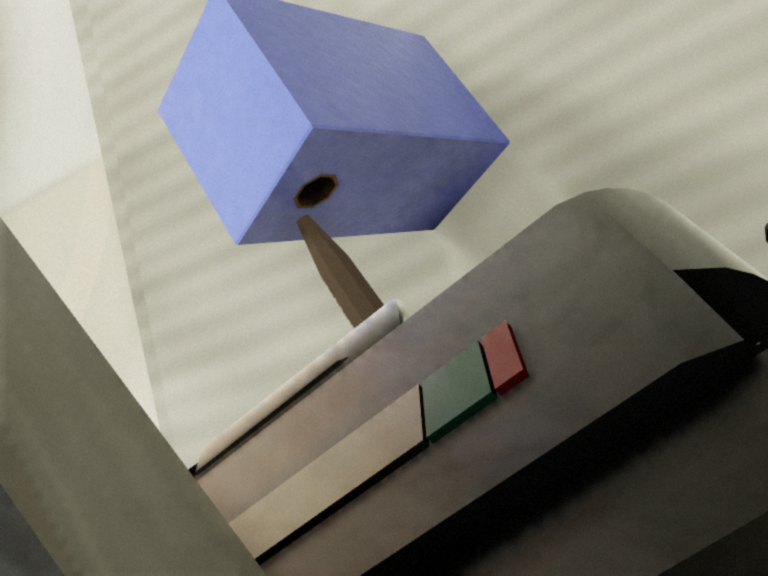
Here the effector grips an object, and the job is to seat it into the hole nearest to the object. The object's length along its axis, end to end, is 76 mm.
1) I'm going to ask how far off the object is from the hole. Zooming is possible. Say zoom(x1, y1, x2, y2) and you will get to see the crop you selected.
zoom(220, 120, 440, 340)
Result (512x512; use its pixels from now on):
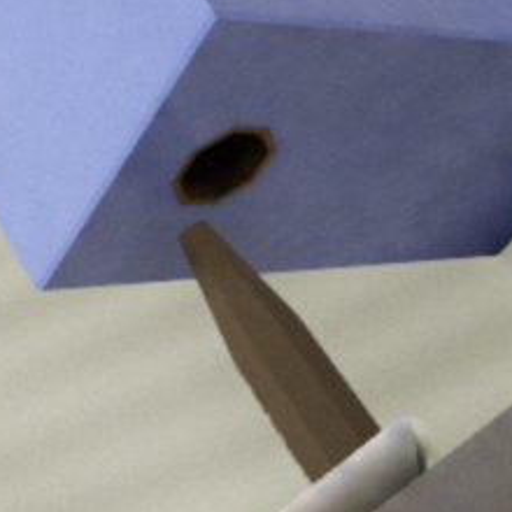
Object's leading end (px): (190, 228)
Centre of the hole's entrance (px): (224, 166)
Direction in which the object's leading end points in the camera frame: [-0.55, -0.80, 0.24]
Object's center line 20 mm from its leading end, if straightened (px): (308, 415)
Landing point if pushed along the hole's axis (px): (173, 202)
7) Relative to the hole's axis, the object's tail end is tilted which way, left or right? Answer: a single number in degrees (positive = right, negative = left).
+1
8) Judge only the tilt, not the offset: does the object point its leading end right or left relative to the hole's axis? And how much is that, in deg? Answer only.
Left, 1 degree
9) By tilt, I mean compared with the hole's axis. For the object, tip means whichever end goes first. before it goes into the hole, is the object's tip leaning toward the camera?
yes
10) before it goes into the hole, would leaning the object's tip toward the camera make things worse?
yes
